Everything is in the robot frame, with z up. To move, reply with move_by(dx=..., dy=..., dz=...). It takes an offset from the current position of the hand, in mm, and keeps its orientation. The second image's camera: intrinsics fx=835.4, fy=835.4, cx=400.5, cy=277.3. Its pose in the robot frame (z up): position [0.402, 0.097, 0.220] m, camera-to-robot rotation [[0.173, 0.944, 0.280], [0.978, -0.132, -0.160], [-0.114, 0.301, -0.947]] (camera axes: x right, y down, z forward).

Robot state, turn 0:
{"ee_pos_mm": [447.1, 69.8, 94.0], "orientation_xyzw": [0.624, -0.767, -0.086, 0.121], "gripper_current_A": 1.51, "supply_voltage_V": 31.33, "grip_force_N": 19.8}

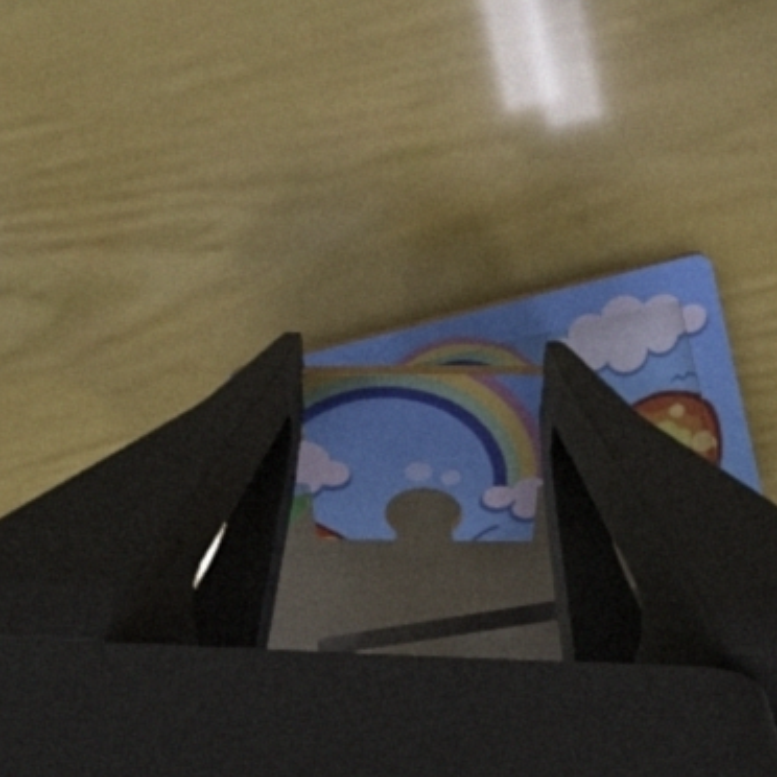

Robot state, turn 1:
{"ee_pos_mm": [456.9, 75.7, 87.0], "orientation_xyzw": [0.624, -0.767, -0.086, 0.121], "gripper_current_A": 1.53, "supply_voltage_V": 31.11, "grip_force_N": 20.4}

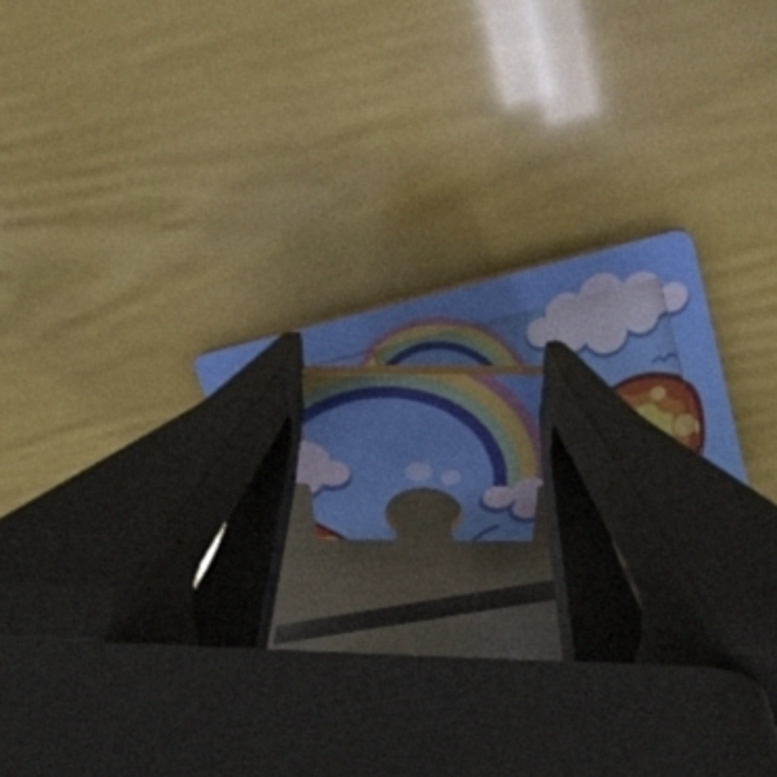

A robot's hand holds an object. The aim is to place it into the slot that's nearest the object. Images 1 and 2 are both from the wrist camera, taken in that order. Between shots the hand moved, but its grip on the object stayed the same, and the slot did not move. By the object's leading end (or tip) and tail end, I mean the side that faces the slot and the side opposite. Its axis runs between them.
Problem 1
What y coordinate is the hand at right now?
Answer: 75.7 mm
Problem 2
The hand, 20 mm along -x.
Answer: move_by(dx=-20.0, dy=0.0, dz=0.0)
